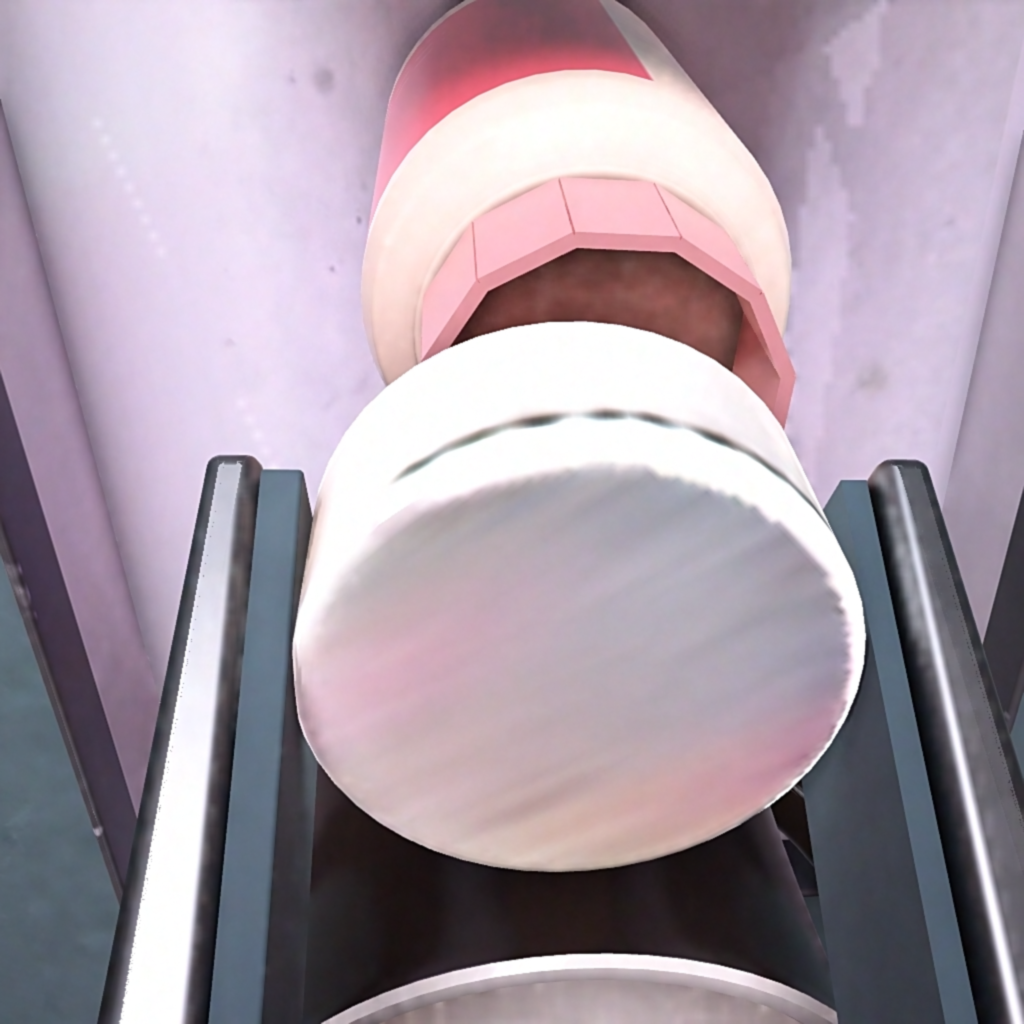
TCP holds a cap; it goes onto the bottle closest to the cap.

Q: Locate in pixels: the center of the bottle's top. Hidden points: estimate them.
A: (606, 414)
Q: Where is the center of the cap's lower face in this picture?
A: (558, 537)
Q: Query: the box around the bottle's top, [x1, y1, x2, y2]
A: [418, 232, 791, 564]
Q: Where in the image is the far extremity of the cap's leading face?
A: (597, 707)
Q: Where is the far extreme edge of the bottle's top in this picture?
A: (633, 563)
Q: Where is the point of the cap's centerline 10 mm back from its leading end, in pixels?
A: (569, 613)
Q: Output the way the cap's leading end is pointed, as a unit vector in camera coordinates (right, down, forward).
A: [-0.05, -0.57, 0.82]
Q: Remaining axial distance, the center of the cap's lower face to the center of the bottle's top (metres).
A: 0.0134 m
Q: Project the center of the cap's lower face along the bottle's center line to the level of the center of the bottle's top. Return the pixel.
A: (546, 456)
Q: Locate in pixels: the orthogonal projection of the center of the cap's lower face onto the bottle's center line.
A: (625, 491)
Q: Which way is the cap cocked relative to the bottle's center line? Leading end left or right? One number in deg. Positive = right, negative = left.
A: 0
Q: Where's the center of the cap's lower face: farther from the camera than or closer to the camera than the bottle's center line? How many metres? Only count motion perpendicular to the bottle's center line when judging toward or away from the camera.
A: 0.0032 m farther
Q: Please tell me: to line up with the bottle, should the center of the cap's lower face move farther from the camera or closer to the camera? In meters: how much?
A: 0.0032 m closer
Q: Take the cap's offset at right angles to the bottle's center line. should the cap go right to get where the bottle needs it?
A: yes
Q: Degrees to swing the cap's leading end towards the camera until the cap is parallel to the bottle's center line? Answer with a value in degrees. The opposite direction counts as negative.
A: -1
